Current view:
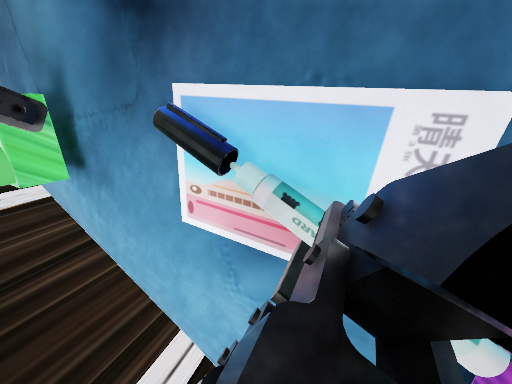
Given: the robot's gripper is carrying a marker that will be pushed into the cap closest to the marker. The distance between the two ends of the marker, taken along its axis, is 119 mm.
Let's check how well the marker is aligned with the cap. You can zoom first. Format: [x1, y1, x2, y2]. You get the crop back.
[200, 110, 320, 230]
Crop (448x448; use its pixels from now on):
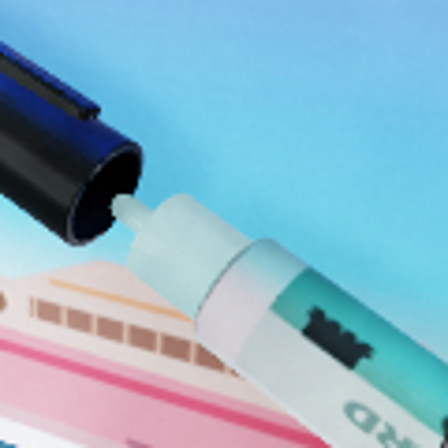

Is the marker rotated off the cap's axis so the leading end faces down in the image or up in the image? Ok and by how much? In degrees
Up, 2 degrees

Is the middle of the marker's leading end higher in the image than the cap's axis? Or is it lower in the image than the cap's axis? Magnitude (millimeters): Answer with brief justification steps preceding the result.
Leading end at (114, 199), cap at (106, 196)
Gap along the axis ≈ 1.1 mm
Pushed straight in, it lands at (108, 195)
Its miss has a component of 2.0 px up in the image
Scale that way ≈ 7.57 px/mm
Offset = 2.0 / 7.57 = 0.3 mm
=> Higher, 0.3 mm

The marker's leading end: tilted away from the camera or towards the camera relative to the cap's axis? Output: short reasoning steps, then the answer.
If it were straight, the marker would be seen about 67° from end-on
It's seen about 65° from end-on
Its back end leans 67 - 65 = 2° towards the camera, so its leading end points away from the camera
=> Away

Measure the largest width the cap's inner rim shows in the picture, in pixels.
105 px

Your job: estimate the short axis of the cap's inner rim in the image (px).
42 px

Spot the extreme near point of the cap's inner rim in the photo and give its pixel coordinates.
(87, 183)

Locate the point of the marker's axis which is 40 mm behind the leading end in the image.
(363, 386)

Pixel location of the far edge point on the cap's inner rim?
(123, 208)

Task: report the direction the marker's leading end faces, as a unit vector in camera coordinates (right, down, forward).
[-0.77, -0.59, 0.25]

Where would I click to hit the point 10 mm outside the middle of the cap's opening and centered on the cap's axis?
(166, 237)

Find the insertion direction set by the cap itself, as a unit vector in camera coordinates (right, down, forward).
[-0.80, -0.56, 0.21]

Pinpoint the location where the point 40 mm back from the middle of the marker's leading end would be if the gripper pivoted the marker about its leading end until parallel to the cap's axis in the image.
(371, 375)
